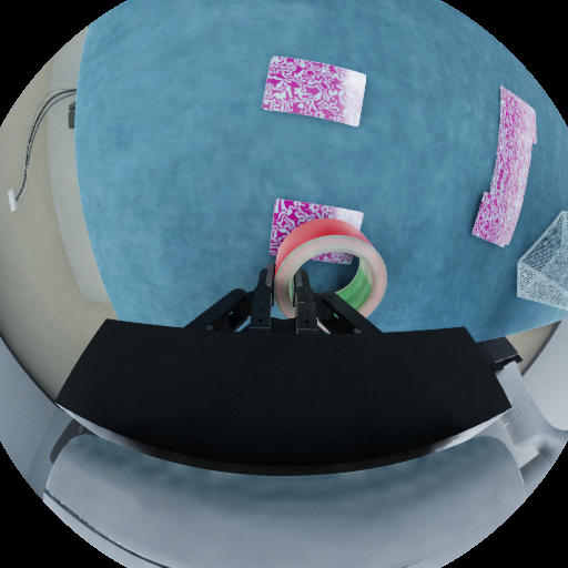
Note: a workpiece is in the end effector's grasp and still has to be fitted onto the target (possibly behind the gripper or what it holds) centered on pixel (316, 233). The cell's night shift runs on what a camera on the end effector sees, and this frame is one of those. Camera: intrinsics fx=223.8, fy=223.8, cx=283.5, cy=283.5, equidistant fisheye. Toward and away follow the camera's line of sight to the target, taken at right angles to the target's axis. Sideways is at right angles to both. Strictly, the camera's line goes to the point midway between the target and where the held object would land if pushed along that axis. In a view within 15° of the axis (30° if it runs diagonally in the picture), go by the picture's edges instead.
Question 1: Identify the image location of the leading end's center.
(324, 265)
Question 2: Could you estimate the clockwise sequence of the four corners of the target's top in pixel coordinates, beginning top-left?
(275, 199), (363, 213), (351, 264), (269, 254)
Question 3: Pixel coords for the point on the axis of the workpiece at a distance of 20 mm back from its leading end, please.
(328, 275)
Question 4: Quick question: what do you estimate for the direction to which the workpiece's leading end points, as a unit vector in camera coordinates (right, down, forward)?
[0.01, -0.55, 0.84]
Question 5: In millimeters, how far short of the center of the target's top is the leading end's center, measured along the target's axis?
Unclear at this size: probably 0 to 11 mm. A closer look would settle it.
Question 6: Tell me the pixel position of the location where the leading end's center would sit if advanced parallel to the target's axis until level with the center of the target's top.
(323, 262)
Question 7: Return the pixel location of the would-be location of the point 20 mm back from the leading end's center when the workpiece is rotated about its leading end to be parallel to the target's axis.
(328, 274)
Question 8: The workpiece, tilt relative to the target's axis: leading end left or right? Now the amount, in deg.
2 degrees right
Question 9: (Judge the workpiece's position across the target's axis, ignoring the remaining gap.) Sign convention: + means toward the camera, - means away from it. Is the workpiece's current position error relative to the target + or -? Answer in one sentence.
The error is -.
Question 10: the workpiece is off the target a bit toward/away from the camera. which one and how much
away, 33.0 mm
